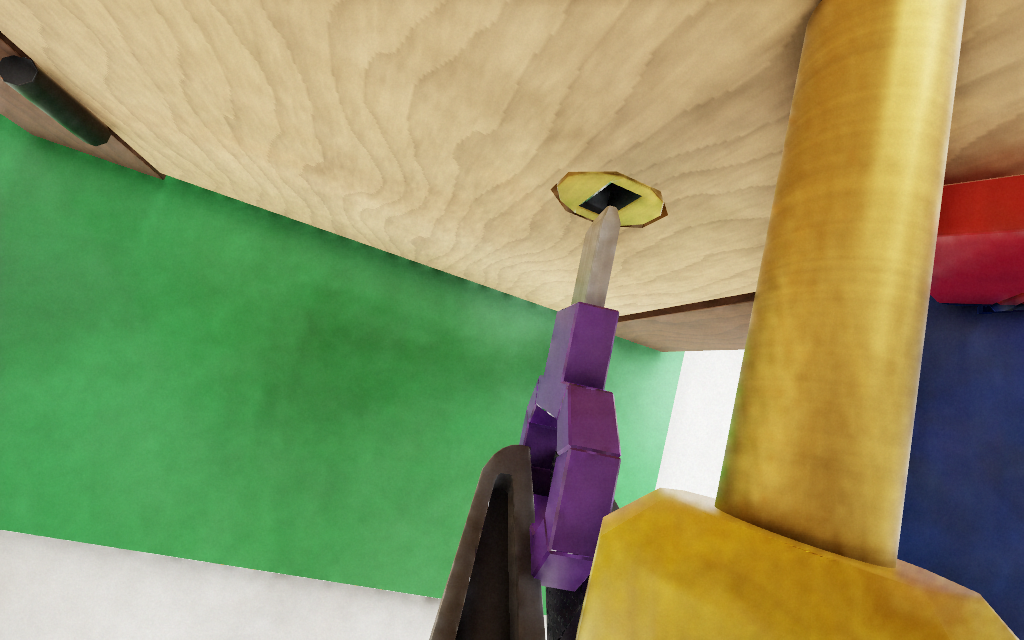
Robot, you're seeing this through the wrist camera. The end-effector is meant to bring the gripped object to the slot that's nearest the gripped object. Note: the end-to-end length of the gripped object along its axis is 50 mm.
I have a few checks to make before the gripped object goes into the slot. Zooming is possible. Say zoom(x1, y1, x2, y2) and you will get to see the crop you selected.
zoom(410, 60, 850, 500)
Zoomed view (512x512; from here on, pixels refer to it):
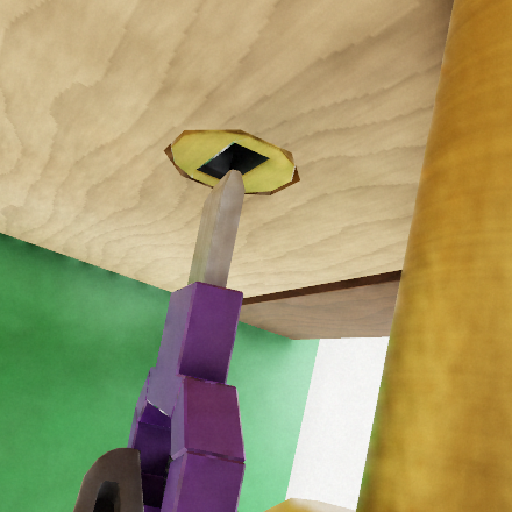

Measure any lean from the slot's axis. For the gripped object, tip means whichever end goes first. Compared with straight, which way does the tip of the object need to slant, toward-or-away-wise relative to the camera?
Away from the camera

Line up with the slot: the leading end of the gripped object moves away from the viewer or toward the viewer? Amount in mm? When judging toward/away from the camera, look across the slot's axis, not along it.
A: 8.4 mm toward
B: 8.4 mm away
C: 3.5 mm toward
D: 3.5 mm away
B

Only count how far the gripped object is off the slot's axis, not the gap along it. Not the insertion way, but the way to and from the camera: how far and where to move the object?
8.4 mm farther from the camera

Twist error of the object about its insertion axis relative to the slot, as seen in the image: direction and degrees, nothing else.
counterclockwise 12.1°

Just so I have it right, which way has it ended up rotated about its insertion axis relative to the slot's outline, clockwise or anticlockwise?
Anticlockwise

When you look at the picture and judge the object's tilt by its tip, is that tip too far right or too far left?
The tip is too far left.

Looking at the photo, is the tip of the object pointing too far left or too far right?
It's pointing too far left.
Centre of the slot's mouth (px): (230, 164)
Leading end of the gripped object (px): (227, 178)
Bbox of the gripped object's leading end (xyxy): [209, 165, 246, 189]
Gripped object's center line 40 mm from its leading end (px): (164, 486)
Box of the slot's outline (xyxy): [202, 145, 265, 180]
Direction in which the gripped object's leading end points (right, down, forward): [0.21, -0.97, 0.09]

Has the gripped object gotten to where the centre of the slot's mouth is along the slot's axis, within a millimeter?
No
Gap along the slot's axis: 6.1 mm
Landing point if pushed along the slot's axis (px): (238, 136)
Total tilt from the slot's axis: 5.3 degrees
